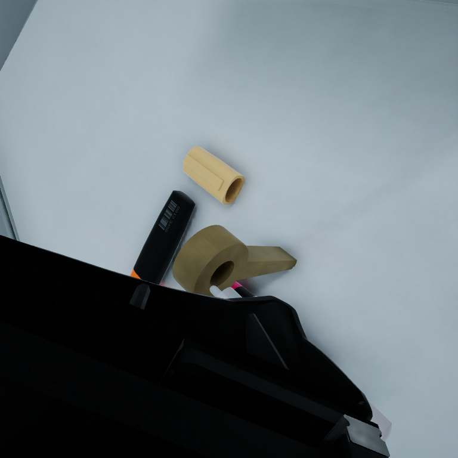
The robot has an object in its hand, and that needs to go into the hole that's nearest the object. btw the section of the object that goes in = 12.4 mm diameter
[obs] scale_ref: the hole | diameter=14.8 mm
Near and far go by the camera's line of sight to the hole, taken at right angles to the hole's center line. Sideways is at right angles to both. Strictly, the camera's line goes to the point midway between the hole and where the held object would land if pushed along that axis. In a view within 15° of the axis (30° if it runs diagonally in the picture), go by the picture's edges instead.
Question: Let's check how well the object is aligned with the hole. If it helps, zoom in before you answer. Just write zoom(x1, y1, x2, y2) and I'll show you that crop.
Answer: zoom(160, 250, 260, 350)
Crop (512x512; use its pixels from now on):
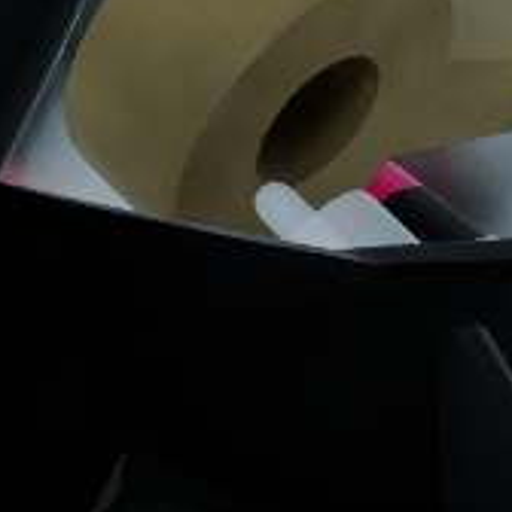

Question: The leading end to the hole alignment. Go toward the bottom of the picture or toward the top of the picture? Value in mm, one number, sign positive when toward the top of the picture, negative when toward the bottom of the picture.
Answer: 7.9

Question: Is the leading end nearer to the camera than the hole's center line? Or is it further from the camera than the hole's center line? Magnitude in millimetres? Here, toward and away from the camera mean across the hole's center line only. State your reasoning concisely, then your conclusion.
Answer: Leading end at (261, 189), hole at (319, 122)
Gap along the axis ≈ 0.4 mm
Pushed straight in, it lands at (258, 186)
Its miss has a component of 1.4 px nearer to the camera
Scale that way ≈ 4.97 px/mm
Offset = 1.4 / 4.97 = 0.3 mm
Answer: nearer, 0.3 mm

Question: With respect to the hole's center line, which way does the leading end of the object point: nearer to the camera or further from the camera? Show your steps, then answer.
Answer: If it were straight, the object would be seen about 63° from end-on
It's seen about 67° from end-on
Its back end leans 67 - 63 = 4° further from the camera, so its leading end points nearer to the camera
Answer: nearer
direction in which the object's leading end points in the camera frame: [-0.68, -0.58, 0.45]
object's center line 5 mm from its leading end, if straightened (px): (298, 224)
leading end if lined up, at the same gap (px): (322, 125)
